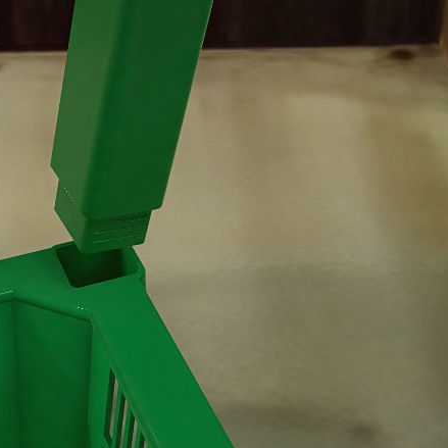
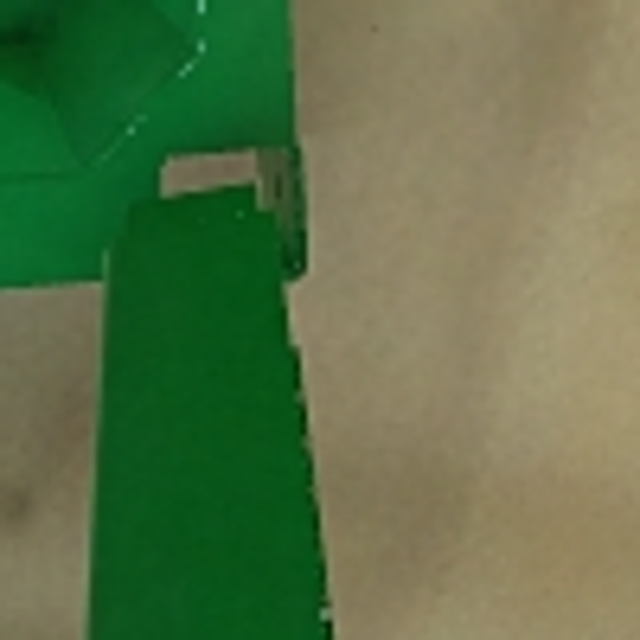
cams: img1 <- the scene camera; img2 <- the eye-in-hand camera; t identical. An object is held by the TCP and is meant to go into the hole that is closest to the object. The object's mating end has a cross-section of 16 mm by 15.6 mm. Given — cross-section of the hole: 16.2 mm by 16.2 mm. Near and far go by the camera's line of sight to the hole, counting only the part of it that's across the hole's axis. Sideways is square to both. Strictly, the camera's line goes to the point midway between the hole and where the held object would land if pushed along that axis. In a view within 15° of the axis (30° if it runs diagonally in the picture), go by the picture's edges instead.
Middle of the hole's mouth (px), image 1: [96, 259]
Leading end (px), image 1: [100, 226]
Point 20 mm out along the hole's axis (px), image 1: [89, 188]
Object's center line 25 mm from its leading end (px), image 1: [119, 133]
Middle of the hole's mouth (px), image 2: [229, 216]
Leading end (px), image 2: [199, 251]
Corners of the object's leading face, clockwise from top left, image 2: [120, 202], [256, 180], [276, 298], [144, 319]
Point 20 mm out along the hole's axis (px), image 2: [255, 262]
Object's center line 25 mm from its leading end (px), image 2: [204, 361]
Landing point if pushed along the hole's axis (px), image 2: [185, 222]
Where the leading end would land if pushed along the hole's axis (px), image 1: [104, 273]
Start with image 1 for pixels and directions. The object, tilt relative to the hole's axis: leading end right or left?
Left
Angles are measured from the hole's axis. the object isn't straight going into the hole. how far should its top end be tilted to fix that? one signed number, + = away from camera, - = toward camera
+4°
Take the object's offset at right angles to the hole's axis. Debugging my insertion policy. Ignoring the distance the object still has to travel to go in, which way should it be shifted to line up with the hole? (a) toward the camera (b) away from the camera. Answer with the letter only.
b
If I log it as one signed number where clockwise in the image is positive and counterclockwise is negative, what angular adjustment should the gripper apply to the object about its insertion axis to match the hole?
7°
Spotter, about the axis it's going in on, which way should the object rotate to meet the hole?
Clockwise
